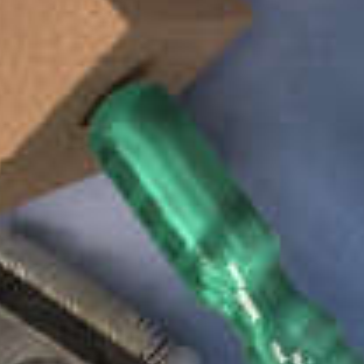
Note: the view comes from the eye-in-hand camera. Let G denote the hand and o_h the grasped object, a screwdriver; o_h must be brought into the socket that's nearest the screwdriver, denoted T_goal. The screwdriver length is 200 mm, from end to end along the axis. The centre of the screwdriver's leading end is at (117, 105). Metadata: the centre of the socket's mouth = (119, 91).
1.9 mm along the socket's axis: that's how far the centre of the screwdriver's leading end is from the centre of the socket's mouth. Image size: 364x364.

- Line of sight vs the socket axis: 78 degrees
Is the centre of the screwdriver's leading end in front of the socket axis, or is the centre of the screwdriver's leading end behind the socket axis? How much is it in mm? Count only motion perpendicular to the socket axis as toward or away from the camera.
Unclear from this view: probably between 4 mm in front and 12 mm behind. I'd look again from closer, or from another side.
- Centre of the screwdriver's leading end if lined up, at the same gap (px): (125, 97)
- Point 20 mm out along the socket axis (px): (175, 155)
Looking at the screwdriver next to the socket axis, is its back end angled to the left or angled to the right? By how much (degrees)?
4 degrees left
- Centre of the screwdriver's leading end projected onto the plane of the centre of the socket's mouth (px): (112, 99)
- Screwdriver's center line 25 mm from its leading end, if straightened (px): (187, 184)
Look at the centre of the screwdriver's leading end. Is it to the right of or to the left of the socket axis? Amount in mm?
3 mm left
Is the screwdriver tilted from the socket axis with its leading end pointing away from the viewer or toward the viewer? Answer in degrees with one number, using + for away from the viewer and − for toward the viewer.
+14
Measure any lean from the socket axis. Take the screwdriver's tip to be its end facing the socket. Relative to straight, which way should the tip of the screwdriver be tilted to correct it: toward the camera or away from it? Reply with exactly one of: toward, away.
toward
